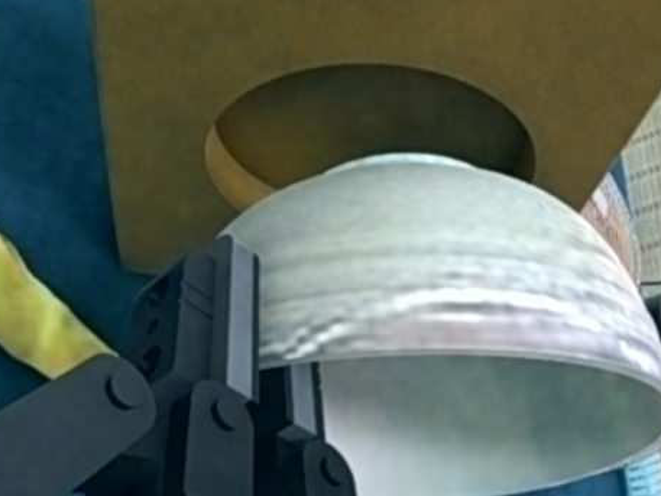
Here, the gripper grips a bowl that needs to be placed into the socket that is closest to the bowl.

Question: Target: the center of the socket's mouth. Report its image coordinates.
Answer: (370, 171)

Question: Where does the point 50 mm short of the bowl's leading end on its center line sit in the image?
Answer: (405, 405)

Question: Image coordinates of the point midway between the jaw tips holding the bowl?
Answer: (228, 310)

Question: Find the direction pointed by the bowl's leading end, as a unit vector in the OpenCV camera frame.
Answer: [0.04, -0.79, 0.61]

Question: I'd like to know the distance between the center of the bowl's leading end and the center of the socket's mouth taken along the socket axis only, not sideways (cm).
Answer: 1.2 cm

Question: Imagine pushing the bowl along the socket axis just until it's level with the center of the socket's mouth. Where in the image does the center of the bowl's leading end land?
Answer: (402, 169)

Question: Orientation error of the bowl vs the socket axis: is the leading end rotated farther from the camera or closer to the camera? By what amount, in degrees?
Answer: closer, 1°

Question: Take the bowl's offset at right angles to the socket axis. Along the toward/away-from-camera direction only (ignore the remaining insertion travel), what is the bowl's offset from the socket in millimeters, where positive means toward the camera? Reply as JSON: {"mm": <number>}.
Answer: {"mm": 1}

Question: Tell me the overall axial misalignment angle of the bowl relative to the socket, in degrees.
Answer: 2°
